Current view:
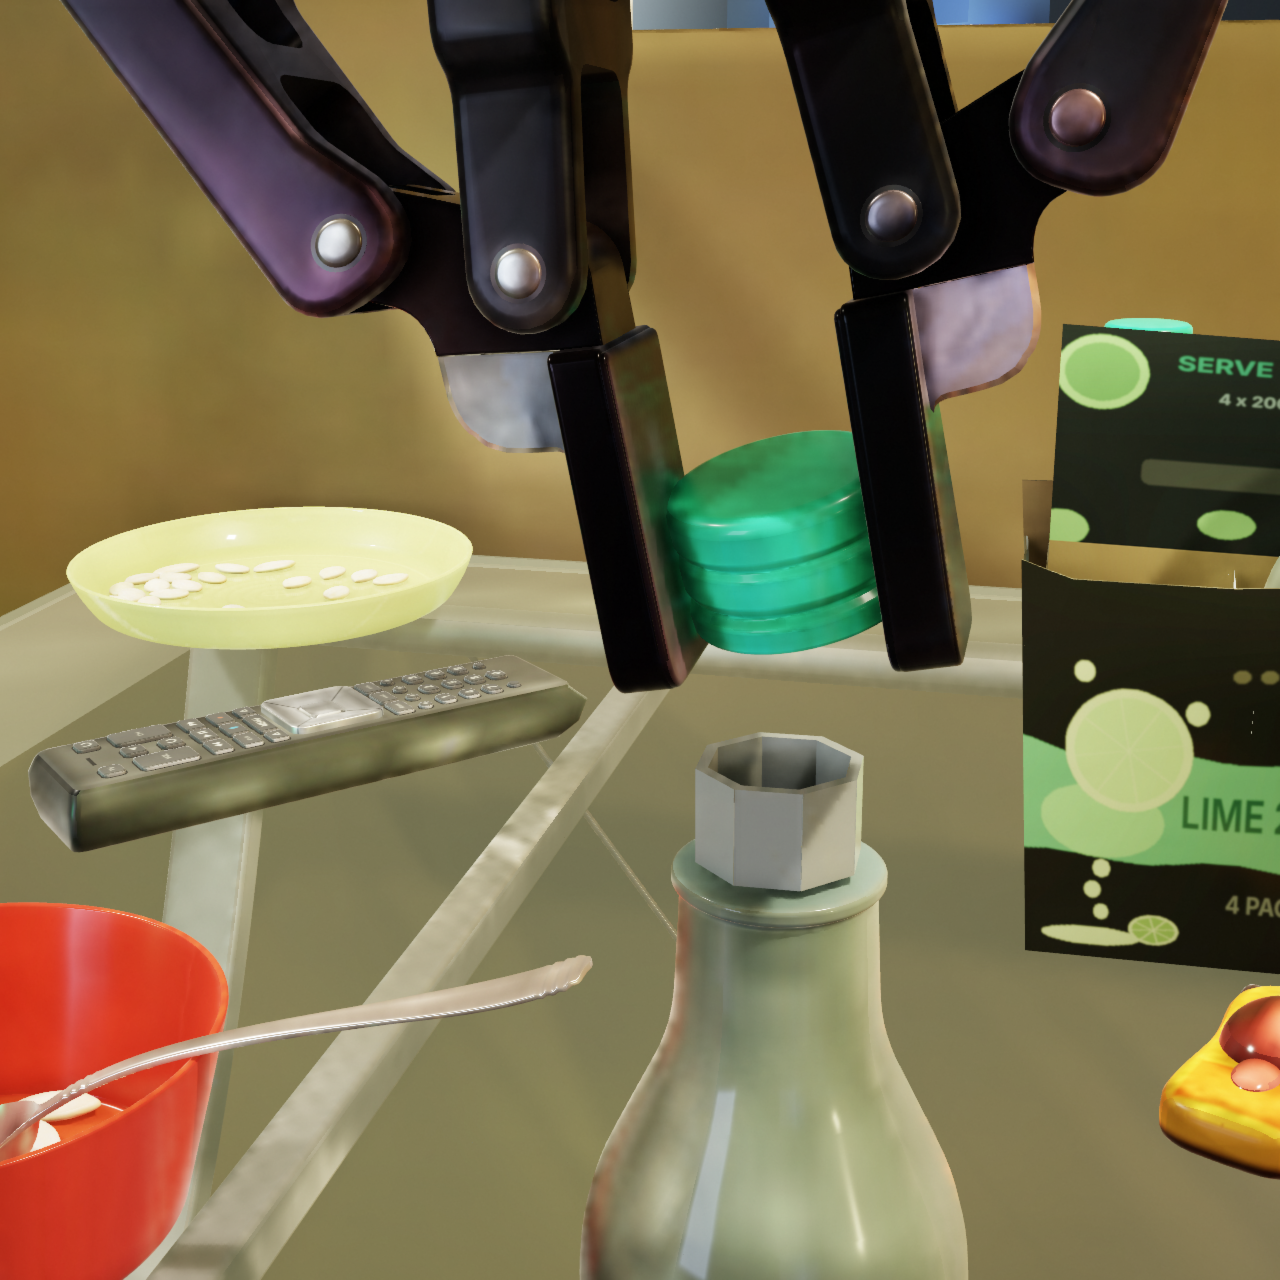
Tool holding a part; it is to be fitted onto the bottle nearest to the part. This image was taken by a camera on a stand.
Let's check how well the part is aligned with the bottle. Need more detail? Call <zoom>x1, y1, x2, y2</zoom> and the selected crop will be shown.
<zoom>470, 260, 1080, 870</zoom>
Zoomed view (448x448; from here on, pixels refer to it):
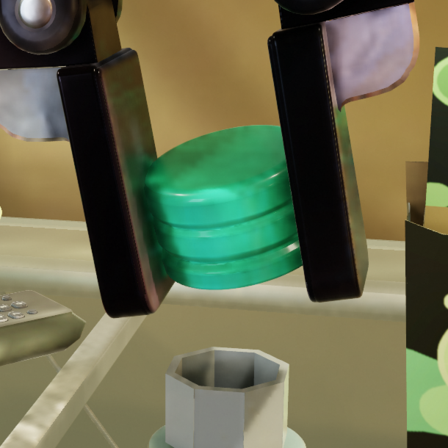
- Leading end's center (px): (246, 249)
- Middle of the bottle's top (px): (228, 368)
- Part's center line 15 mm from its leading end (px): (224, 159)
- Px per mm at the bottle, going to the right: 6.3
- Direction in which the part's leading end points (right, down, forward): [0.25, 0.87, 0.42]
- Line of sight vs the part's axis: 65°
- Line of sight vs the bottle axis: 69°
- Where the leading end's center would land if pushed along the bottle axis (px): (243, 379)
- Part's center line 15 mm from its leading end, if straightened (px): (248, 152)
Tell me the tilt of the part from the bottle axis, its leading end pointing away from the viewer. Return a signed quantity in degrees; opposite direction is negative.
10
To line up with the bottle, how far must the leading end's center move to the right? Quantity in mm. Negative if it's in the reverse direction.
-2.5
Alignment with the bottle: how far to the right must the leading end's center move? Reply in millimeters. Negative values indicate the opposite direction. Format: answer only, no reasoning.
-2.5
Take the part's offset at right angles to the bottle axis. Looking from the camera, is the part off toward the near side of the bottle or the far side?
Near side
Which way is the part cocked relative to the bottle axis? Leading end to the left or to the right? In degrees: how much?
Right, 13°
